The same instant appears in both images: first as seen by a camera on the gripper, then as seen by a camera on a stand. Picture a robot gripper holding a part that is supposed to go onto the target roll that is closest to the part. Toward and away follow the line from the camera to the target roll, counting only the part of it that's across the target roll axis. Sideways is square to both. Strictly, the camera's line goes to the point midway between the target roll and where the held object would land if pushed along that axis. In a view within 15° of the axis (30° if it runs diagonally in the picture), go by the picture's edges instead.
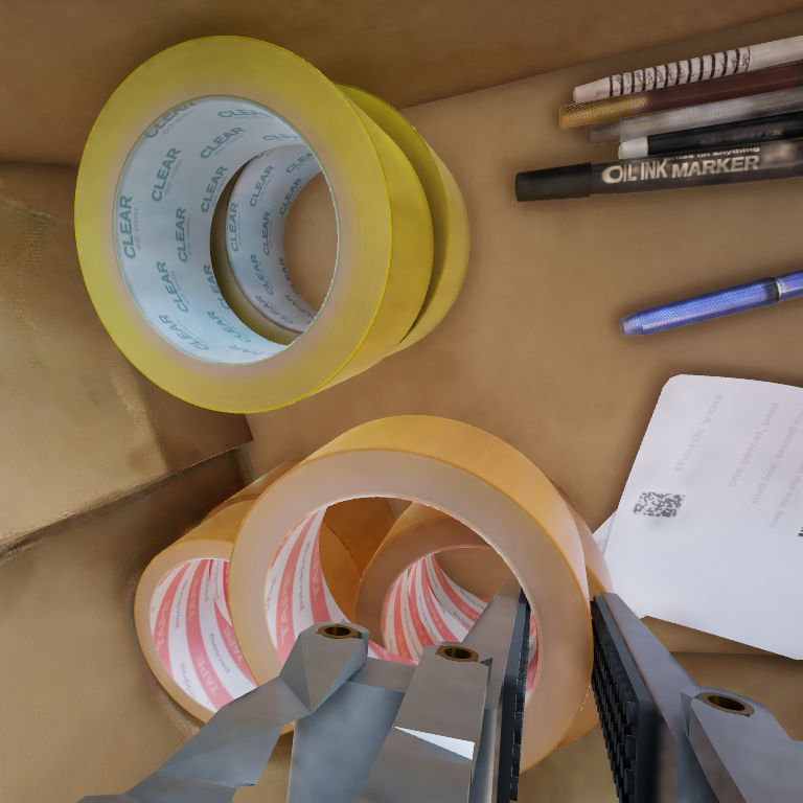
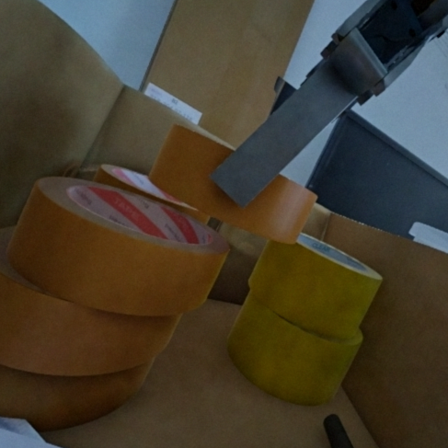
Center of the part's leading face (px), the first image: (423, 563)
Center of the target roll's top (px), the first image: (480, 640)
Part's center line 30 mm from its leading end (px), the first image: (398, 617)
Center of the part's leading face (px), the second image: (227, 211)
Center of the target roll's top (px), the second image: (148, 215)
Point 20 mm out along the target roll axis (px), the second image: (162, 184)
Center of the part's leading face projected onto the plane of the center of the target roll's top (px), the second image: (216, 235)
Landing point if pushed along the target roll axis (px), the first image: (435, 537)

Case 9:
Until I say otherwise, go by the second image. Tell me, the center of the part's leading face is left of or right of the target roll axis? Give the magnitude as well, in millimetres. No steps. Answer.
Right, 40.7 mm

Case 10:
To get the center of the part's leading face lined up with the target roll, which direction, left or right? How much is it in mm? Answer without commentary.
Left, 40.7 mm

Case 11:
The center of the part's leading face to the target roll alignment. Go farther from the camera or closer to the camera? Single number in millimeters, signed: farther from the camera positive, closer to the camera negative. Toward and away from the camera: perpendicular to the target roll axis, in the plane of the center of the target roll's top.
-13.8

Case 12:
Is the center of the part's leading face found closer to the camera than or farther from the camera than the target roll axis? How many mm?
Farther, 13.8 mm

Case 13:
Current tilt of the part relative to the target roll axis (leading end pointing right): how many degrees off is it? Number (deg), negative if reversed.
0

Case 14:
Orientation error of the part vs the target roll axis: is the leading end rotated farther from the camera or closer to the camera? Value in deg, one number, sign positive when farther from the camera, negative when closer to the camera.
0

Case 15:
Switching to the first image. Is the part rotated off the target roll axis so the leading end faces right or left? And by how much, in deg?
0°

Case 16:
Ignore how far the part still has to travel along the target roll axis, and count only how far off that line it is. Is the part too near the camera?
Yes

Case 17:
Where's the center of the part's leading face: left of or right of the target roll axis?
Left

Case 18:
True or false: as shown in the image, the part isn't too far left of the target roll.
False
